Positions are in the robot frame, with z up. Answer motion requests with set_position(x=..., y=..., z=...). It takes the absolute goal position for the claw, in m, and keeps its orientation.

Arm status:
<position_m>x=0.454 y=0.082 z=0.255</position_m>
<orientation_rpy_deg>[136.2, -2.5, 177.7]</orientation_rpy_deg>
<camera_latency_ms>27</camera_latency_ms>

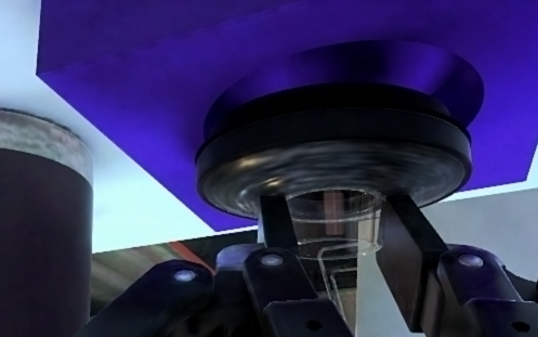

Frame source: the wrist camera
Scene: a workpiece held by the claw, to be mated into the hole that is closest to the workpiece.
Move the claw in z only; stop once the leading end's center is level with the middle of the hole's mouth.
set_position(x=0.454, y=0.082, z=0.249)
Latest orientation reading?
[136.2, -2.5, 177.7]
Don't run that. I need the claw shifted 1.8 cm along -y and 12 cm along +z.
set_position(x=0.454, y=0.064, z=0.375)
